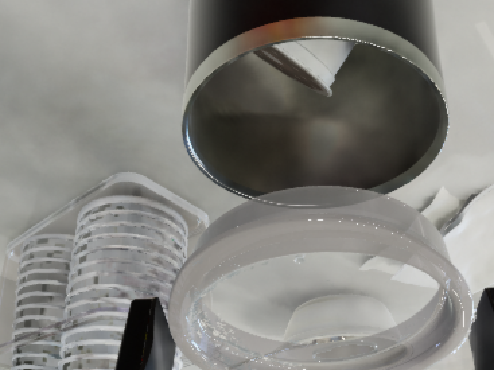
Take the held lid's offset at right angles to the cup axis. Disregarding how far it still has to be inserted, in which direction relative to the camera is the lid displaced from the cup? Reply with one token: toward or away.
away
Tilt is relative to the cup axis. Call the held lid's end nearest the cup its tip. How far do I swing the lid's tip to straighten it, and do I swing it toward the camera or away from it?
12.3°, toward the camera
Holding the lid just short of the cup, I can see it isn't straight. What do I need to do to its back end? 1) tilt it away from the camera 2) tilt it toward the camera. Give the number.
1
